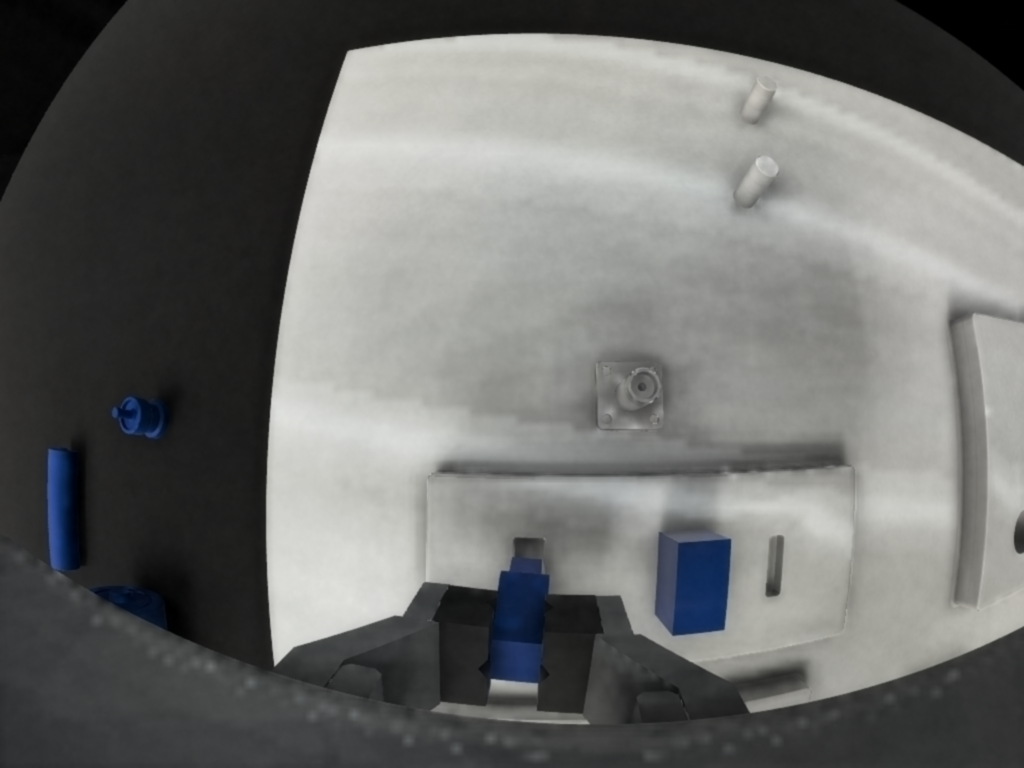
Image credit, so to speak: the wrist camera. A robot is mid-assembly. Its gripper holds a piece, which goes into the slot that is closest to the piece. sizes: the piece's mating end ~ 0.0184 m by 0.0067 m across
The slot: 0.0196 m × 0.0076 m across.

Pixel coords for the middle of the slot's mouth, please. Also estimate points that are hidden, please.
(528,577)
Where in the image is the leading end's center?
(524,593)
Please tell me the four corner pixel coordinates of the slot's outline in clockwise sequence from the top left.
(513,537), (545,537), (543,615), (511,614)
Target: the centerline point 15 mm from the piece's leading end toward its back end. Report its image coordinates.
(519,630)
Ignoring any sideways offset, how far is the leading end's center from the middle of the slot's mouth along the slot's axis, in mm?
Hard to tell from nearly end-on: probably 0 to 13 mm. A look from the side would settle it.
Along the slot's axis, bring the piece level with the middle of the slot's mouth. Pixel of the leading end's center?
(524,586)
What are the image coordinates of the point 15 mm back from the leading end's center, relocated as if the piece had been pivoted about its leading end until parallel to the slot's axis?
(522,614)
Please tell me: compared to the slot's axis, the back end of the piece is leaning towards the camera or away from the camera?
Away
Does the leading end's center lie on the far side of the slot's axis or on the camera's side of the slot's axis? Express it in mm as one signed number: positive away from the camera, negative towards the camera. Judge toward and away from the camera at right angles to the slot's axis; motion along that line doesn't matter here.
2.5
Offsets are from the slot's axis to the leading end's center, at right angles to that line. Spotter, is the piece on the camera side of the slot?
No
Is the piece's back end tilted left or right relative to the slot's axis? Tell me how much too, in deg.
2° left
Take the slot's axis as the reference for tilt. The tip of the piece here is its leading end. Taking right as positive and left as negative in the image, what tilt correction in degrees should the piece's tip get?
-2°
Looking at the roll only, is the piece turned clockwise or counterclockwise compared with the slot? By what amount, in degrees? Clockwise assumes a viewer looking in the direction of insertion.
4° clockwise
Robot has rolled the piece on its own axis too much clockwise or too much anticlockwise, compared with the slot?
clockwise
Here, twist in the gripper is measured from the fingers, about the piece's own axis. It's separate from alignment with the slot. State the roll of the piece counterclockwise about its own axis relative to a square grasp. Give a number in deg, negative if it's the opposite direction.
-1
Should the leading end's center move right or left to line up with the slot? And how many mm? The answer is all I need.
0.8 mm right
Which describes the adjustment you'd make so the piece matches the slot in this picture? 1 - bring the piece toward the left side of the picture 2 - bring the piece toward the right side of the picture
2
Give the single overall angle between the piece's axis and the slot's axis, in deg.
15
